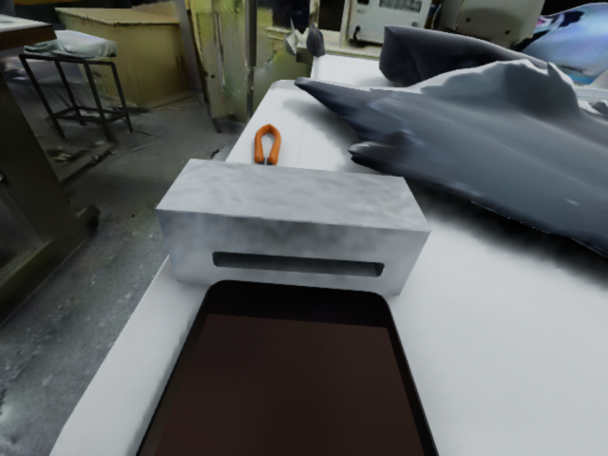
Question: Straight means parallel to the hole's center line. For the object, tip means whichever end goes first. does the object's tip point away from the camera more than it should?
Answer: yes

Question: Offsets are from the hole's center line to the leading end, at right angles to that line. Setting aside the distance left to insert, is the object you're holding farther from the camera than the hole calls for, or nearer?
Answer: Farther

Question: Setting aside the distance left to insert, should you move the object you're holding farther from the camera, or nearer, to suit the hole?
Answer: Nearer

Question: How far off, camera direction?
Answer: 7 mm too far from the camera.
